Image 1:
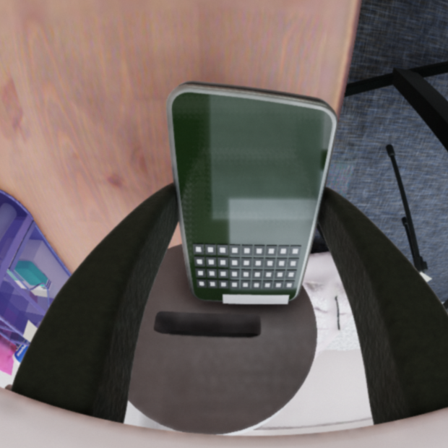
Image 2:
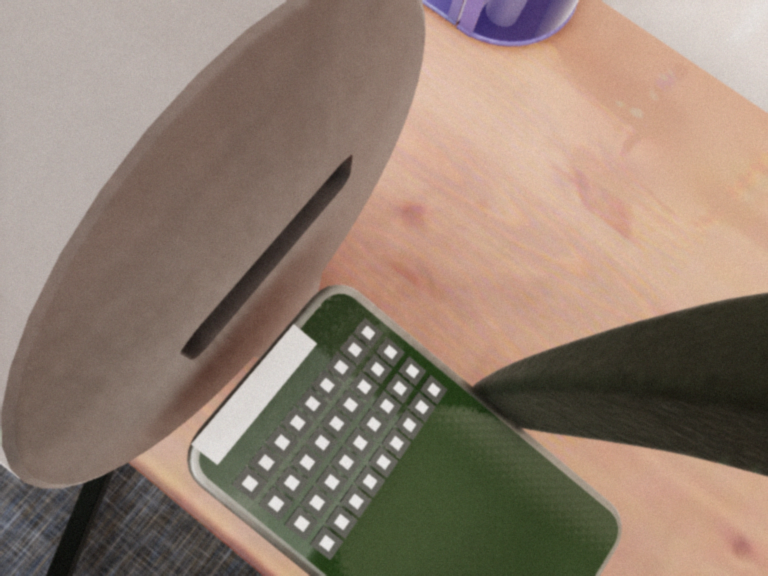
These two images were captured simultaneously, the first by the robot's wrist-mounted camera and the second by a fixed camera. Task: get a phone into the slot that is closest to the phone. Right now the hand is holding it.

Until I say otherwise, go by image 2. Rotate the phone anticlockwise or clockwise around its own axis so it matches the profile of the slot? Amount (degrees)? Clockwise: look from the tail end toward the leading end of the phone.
1 degree clockwise
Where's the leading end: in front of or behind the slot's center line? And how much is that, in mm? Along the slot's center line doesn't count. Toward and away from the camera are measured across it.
10 mm behind
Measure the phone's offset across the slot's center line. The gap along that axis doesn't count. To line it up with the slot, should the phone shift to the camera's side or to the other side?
the camera's side
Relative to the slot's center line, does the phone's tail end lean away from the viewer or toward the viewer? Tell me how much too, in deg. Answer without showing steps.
13 degrees away
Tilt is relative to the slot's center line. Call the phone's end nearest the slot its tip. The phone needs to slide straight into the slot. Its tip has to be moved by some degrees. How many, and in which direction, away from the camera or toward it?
13 degrees, away from the camera.
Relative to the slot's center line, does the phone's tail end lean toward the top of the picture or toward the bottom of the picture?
down
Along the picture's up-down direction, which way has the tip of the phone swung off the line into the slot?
Upward
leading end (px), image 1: (245, 296)
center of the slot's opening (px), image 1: (206, 324)
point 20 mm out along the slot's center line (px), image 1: (201, 308)
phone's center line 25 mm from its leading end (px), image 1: (246, 262)
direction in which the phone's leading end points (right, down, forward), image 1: [-0.02, 0.85, 0.53]
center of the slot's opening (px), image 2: (275, 253)
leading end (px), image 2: (255, 361)
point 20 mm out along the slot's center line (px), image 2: (348, 305)
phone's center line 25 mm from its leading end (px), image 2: (337, 425)
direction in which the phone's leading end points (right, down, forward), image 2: [-0.75, -0.64, -0.15]
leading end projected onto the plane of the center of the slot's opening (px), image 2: (224, 338)
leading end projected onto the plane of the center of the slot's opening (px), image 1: (246, 304)
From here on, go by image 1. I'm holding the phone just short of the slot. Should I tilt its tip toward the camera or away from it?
Away from the camera.
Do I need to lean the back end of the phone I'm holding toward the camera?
Yes.
